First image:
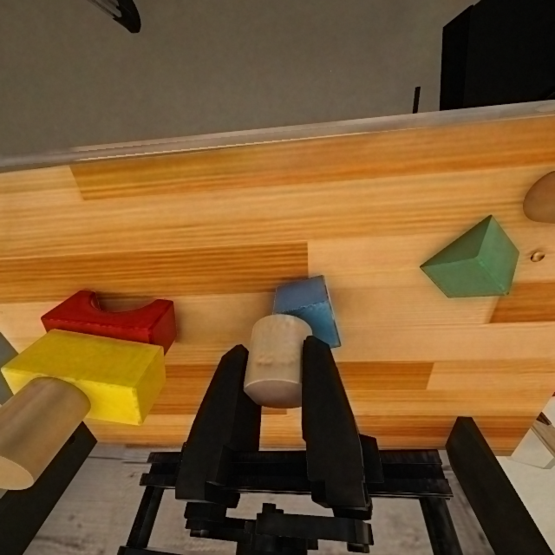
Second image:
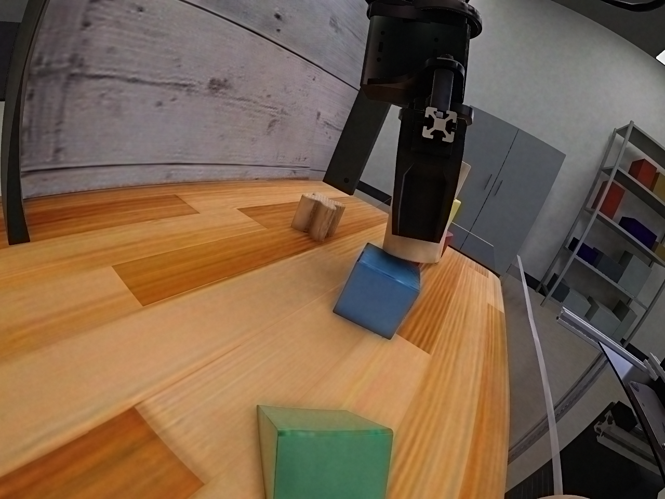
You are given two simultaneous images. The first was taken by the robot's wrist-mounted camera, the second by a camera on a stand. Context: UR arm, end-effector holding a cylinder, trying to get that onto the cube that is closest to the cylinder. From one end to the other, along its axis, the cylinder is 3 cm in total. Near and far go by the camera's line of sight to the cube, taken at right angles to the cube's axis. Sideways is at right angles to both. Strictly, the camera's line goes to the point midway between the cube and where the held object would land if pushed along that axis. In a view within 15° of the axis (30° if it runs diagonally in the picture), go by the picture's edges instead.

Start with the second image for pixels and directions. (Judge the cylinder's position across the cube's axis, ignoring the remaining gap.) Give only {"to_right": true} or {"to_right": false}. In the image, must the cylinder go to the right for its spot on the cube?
{"to_right": false}
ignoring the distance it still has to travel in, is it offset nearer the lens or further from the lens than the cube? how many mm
further from the lens, 12 mm
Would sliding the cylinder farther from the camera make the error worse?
Yes
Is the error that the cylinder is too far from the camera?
Yes
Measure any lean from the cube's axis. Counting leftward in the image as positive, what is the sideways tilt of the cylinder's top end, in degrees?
15°
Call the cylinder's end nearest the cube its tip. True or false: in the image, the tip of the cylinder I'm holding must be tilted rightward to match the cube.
False
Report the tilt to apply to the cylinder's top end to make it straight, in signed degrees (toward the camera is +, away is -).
+4°
